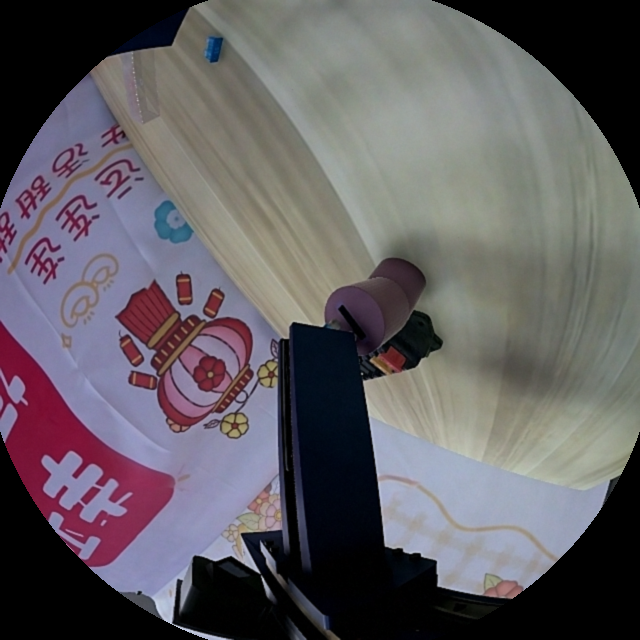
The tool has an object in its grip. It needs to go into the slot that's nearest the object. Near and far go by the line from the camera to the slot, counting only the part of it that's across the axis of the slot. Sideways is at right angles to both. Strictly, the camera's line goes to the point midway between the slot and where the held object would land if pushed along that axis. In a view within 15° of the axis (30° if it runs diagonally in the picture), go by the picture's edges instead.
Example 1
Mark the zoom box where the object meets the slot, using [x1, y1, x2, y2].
[310, 280, 410, 380]
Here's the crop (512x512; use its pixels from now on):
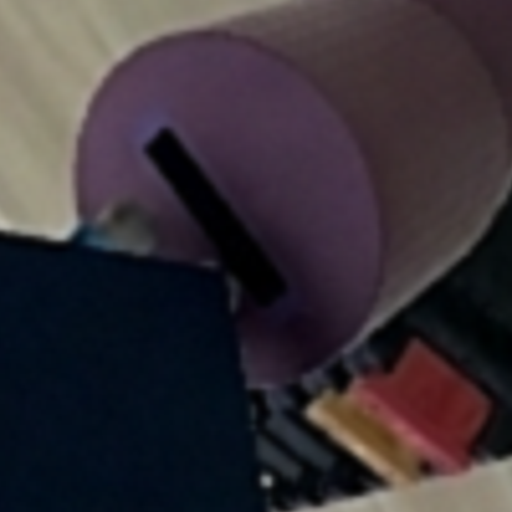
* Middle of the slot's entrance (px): [214, 216]
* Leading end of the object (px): [183, 239]
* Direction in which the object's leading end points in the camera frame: [0.46, -0.61, 0.65]
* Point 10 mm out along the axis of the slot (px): [148, 251]
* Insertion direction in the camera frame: [0.65, -0.28, 0.71]
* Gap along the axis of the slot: 2.4 mm
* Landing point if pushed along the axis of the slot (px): [198, 231]
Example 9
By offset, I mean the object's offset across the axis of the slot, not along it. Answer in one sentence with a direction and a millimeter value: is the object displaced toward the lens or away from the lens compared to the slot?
It is displaced 2.5 mm away from the lens.
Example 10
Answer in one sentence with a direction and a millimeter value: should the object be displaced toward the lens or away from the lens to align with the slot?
It should be displaced 2.5 mm toward the lens.
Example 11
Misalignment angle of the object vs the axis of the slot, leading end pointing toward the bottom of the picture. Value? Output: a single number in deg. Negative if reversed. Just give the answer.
-22
